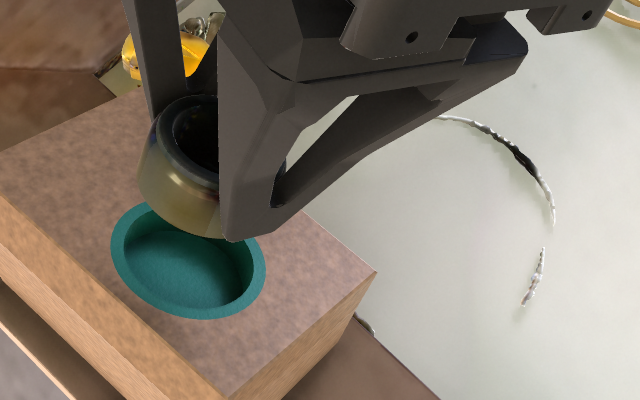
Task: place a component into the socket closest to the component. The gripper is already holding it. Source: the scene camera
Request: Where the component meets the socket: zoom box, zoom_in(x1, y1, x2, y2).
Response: zoom_in(0, 70, 300, 370)
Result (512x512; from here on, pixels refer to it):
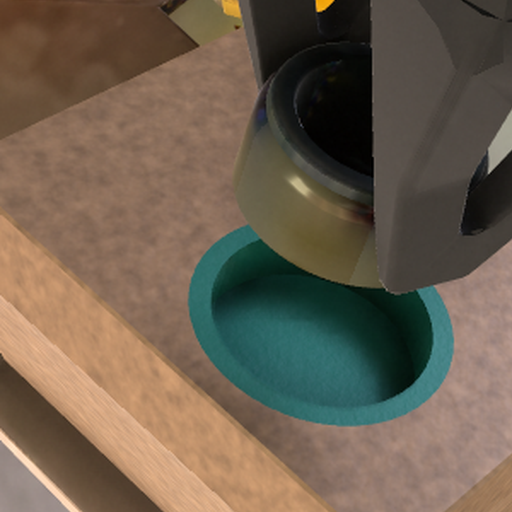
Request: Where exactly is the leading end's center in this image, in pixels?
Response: (347, 201)
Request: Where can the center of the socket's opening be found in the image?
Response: (324, 316)
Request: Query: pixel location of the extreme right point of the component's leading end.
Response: (457, 245)
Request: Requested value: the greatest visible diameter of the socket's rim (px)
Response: 228
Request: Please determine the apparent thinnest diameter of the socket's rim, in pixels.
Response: 165
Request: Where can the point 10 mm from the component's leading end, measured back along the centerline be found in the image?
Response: (366, 155)
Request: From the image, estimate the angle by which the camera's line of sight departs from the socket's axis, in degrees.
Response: 43
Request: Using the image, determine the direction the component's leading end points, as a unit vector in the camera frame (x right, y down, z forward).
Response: [-0.35, 0.67, 0.65]
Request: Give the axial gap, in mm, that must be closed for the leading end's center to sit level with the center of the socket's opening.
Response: 29.9 mm
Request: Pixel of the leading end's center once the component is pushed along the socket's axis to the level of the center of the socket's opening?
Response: (299, 329)
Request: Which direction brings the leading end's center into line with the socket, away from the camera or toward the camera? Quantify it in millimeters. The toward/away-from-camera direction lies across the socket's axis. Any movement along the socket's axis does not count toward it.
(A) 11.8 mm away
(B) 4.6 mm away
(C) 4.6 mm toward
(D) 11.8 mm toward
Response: B
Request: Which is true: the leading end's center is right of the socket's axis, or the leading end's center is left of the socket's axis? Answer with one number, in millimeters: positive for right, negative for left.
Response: -3.0
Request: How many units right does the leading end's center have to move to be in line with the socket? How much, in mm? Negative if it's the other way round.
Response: 3.0
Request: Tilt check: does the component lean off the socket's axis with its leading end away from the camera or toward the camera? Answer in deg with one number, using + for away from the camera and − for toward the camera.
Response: 0
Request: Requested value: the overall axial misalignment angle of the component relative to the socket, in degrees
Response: 1
